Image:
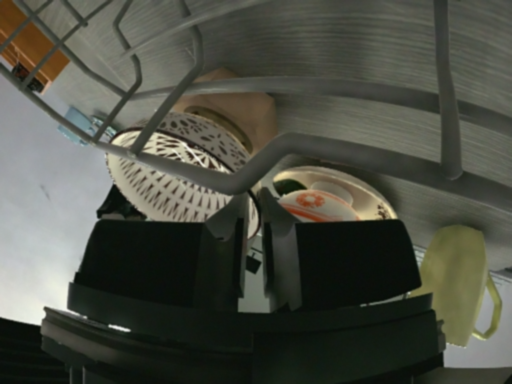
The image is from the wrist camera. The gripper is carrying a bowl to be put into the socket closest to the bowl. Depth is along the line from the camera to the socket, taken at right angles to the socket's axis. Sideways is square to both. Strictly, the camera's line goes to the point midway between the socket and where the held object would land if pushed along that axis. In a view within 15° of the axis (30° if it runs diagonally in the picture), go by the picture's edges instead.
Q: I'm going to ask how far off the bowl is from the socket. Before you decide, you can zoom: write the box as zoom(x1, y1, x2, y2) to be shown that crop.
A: zoom(110, 70, 280, 240)
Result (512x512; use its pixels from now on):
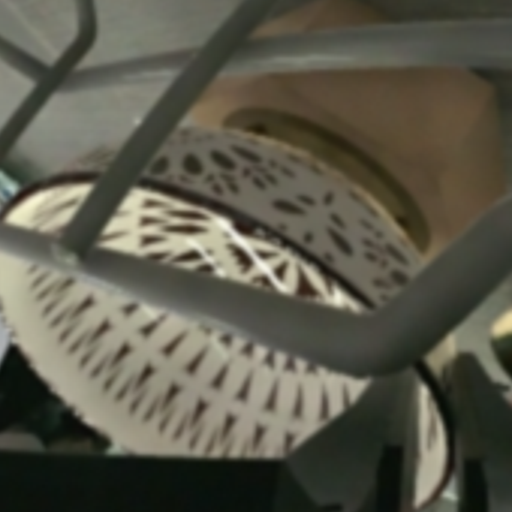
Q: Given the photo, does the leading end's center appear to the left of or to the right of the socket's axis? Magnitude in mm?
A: 0.5 mm left
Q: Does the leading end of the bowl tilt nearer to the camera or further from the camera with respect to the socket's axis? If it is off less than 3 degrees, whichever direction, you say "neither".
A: Further
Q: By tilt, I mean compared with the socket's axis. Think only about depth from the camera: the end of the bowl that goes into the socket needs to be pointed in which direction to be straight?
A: Toward the camera
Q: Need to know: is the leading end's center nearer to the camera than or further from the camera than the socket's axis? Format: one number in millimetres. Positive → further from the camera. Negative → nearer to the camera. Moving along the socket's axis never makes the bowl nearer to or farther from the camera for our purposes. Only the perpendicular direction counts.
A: -0.4
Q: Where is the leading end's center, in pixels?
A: [301, 218]
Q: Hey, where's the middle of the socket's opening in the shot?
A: [321, 190]
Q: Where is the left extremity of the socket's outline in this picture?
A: [238, 138]
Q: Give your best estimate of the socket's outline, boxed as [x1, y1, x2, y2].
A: [238, 123, 410, 250]
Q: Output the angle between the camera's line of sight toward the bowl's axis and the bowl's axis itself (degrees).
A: 47
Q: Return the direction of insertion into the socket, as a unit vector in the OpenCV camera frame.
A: [0.45, -0.85, 0.26]
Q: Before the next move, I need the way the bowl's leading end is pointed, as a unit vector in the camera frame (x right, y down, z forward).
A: [0.26, -0.76, 0.60]
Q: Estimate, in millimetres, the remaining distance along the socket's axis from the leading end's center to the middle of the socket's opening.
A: 10.0 mm
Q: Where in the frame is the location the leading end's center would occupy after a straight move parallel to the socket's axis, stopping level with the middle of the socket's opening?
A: [320, 189]
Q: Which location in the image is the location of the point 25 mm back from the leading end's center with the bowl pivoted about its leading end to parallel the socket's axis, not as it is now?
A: [252, 295]
